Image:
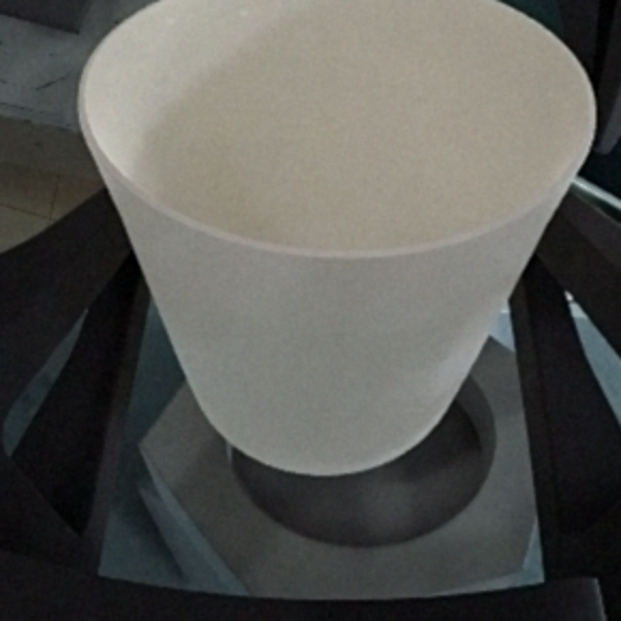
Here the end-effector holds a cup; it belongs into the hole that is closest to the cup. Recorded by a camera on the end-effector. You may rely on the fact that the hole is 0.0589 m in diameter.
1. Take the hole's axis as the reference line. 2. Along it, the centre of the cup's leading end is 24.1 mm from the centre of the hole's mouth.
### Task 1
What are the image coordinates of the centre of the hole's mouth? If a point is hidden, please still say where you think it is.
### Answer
(362, 430)
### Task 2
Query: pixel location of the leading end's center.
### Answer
(323, 369)
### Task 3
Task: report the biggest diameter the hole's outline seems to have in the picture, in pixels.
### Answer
270 px
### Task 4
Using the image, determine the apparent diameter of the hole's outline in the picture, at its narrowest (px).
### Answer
217 px
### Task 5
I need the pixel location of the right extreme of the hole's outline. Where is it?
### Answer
(496, 431)
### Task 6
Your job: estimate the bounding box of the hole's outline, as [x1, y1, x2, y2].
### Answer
[226, 330, 495, 547]
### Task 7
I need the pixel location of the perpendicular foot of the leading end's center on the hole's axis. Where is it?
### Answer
(370, 377)
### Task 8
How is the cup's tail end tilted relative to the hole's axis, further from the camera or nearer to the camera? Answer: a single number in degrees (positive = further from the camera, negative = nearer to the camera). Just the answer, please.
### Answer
0
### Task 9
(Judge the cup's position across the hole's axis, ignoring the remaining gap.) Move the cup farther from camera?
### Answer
No
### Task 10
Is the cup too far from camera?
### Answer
Yes
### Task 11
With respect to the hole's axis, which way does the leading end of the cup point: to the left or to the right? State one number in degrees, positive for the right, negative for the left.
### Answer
0
